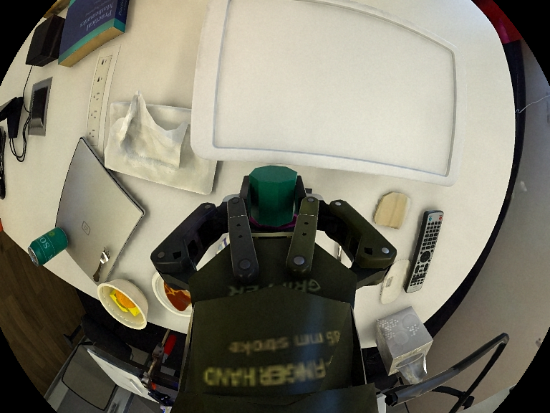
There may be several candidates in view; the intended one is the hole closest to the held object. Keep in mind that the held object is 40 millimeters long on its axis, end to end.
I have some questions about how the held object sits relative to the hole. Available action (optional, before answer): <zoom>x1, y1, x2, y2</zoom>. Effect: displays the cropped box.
<zoom>230, 150, 350, 270</zoom>
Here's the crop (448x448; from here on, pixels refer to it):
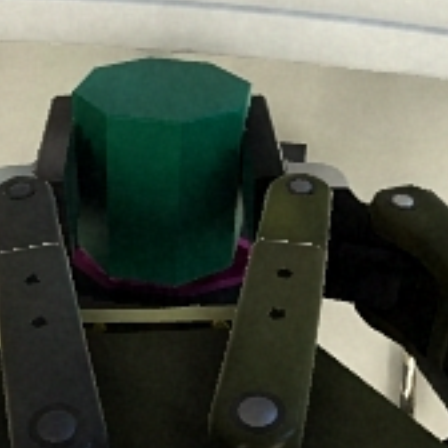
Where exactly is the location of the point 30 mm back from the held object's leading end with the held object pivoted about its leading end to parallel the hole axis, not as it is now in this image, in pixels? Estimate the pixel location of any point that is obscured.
[163, 118]
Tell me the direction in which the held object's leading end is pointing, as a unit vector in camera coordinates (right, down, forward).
[-0.02, 0.86, 0.51]
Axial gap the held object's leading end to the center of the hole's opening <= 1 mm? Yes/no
no
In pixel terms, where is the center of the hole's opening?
[167, 254]
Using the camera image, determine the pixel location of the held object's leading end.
[160, 239]
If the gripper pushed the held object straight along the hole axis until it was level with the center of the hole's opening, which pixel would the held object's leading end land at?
[160, 268]
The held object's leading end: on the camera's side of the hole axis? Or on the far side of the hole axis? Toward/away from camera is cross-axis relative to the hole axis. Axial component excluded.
camera's side
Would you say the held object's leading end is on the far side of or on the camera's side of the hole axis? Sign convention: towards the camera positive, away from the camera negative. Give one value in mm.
9.5
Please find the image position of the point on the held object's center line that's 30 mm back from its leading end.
[162, 126]
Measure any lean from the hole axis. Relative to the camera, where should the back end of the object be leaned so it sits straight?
Away from the camera
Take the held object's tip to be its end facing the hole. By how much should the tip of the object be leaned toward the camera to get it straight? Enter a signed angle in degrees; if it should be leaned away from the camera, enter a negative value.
11.5°
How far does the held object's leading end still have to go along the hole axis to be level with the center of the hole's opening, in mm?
7.8 mm
